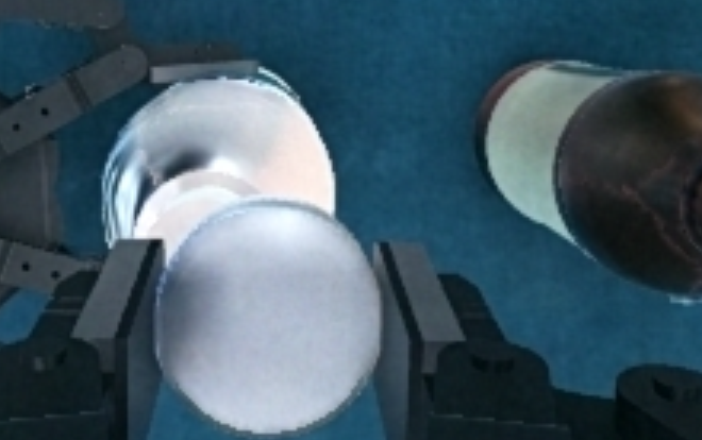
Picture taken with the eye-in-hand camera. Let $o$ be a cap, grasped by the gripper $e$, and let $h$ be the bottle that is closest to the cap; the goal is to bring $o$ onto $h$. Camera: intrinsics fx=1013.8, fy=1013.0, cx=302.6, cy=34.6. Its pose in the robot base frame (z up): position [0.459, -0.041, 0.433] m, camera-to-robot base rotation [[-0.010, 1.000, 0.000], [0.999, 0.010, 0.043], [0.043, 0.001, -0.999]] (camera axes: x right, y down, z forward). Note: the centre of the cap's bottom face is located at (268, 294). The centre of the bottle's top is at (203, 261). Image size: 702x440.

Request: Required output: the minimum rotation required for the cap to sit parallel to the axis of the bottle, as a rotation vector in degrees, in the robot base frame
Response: [-1, -1, 0]

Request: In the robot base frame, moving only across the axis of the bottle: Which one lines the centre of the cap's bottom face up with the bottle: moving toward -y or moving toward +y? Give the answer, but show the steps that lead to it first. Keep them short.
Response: Move to the right ≈ -12.7 mm, along [-0.01, 1.00, 0.00]
Move toward the bottom of the picture ≈ 4.4 mm, along [1.00, 0.01, 0.00]
y: -12.7 × 1.0 + 4.4 × 0.01 = -12.7 mm
Final answer: -y

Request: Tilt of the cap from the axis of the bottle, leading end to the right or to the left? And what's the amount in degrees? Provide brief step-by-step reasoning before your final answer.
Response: Leading end at (268, 294)
10 mm back along its center line: (268, 313)
If it were straight, that would be at (269, 312)
The difference has a component of 0.7 px to the left
At about 6.78 px/mm, that's 0.7 / 6.78 = 0.1 mm
Its tail end leans asin(0.1 / 10) = 1° that way, so its leading end points to the right
Final answer: right, 1°

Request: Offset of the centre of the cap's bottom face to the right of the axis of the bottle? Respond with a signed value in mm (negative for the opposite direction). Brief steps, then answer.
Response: Leading end at (268, 294), bottle at (203, 261)
Gap along the axis ≈ 43.7 mm
Pushed straight on, it lands at (266, 239)
Its miss has a component of 63.3 px to the right
Scale that way ≈ 5.0 px/mm
Offset = 63.3 / 5.0 = 12.7 mm
Final answer: +12.7

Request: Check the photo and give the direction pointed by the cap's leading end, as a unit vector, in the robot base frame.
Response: [-0.01, 0.01, -1.00]

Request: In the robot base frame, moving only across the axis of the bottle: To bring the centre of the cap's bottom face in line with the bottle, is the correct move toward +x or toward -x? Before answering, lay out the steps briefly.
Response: Move to the right ≈ -12.7 mm, along [-0.01, 1.00, 0.00]
Move toward the bottom of the picture ≈ 4.4 mm, along [1.00, 0.01, 0.00]
x: -12.7 × -0.01 + 4.4 × 1.0 = 4.5 mm
Final answer: +x

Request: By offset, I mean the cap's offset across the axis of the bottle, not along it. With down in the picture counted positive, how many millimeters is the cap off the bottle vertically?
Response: -4.4 mm

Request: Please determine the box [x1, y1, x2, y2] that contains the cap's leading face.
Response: [166, 193, 370, 396]

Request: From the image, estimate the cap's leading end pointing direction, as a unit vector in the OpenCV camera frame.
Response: [-0.03, -0.01, 1.00]
